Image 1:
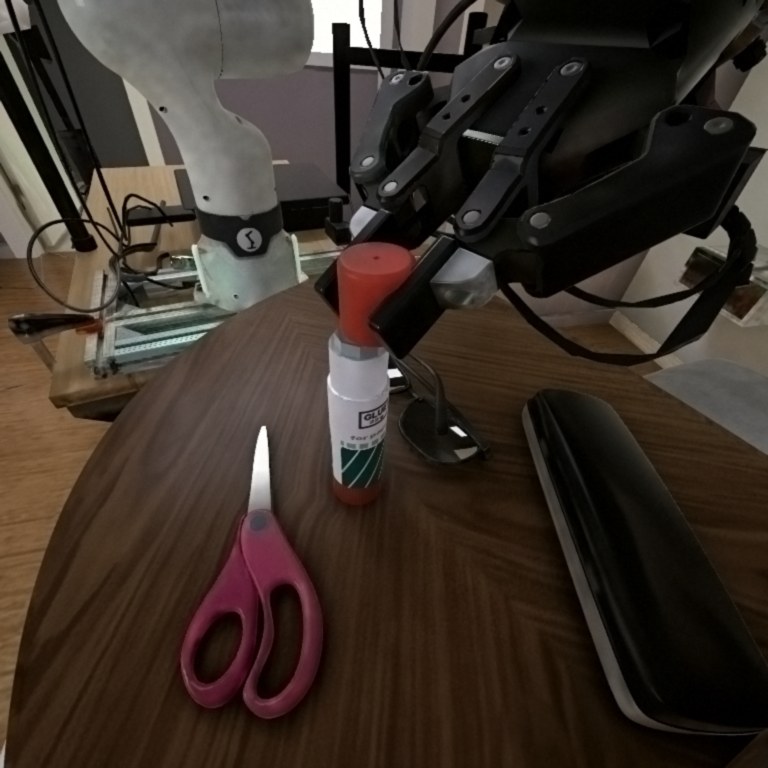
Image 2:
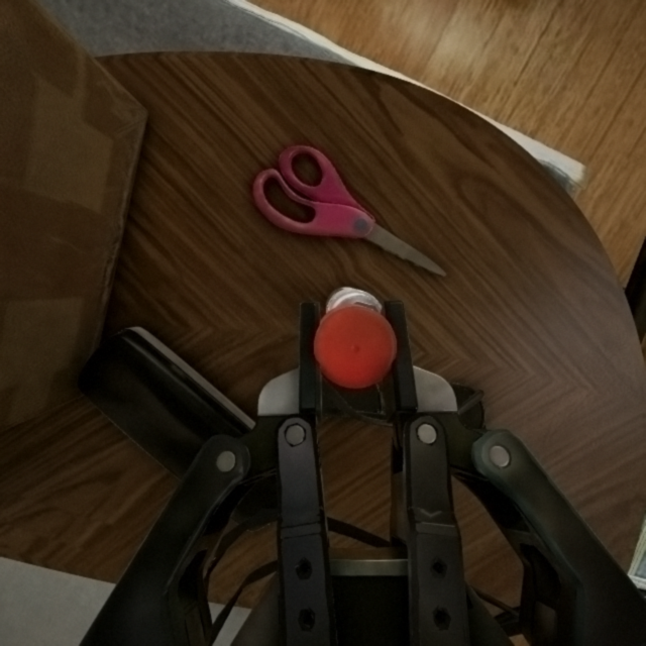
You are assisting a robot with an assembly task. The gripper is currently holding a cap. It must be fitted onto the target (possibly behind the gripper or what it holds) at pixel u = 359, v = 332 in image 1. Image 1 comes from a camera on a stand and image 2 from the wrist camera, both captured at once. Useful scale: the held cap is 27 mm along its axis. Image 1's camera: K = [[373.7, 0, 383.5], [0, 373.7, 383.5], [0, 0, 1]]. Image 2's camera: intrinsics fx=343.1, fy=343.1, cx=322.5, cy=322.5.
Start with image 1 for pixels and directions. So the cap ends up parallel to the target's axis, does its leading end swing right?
No
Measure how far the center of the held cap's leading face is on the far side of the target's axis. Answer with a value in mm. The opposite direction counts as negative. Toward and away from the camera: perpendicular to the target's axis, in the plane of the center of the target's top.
-0.3
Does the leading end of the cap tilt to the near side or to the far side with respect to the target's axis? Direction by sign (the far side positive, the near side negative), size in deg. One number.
2
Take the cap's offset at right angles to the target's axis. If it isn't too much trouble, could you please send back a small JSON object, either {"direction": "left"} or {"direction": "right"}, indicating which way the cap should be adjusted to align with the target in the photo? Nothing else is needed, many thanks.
{"direction": "left"}
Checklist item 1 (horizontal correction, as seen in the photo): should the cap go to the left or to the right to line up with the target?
Left
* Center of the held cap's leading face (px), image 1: [376, 325]
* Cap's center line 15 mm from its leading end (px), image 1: [376, 289]
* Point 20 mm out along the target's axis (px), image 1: [359, 283]
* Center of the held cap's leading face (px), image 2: [350, 338]
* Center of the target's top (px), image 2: [360, 325]
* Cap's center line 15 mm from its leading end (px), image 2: [352, 343]
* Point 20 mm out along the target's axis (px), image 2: [366, 332]
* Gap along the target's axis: 3.4 mm
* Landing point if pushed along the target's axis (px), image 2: [349, 336]
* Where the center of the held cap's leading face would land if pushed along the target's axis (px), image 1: [375, 333]
